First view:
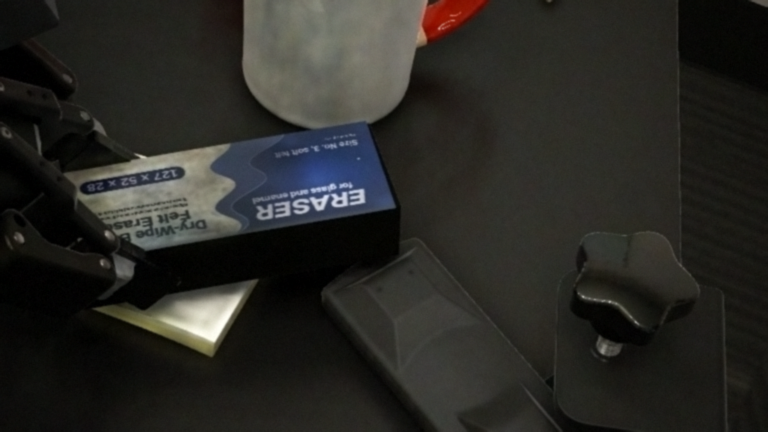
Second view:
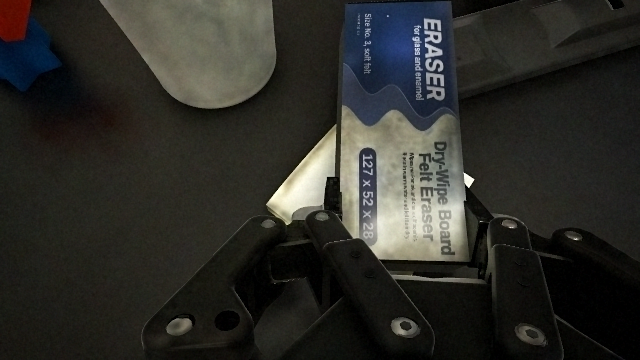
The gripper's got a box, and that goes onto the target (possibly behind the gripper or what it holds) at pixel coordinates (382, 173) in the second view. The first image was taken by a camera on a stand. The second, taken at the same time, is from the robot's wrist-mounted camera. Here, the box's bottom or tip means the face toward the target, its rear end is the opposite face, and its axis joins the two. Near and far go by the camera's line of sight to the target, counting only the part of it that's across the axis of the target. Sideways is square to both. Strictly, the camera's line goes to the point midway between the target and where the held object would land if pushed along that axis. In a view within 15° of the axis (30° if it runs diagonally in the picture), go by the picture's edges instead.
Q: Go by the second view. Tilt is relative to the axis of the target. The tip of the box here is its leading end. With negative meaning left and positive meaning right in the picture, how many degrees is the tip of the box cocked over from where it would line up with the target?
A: 2°

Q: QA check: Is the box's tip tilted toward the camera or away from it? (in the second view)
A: The tip is tilted 7° away from the camera.

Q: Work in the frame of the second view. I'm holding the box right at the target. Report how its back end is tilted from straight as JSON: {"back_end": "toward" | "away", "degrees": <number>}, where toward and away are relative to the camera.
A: {"back_end": "toward", "degrees": 7}

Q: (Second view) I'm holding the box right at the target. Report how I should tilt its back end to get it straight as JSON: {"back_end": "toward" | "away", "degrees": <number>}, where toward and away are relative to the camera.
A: {"back_end": "away", "degrees": 7}

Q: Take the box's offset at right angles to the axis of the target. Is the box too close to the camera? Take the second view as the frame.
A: No.
